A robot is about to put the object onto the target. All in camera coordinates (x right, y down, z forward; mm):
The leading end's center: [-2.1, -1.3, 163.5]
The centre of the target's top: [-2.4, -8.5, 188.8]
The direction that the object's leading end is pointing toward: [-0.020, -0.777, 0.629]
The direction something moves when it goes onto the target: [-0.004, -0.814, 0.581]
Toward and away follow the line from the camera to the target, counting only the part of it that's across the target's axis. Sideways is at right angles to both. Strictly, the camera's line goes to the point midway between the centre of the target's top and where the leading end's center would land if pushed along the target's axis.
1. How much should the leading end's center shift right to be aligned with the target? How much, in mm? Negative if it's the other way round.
+0.1
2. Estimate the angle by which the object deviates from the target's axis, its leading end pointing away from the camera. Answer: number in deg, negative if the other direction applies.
+3
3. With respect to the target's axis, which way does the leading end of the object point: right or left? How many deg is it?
left, 1 deg
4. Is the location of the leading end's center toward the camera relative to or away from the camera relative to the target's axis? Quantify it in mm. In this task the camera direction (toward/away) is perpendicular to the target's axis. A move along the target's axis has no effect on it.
toward, 16.4 mm
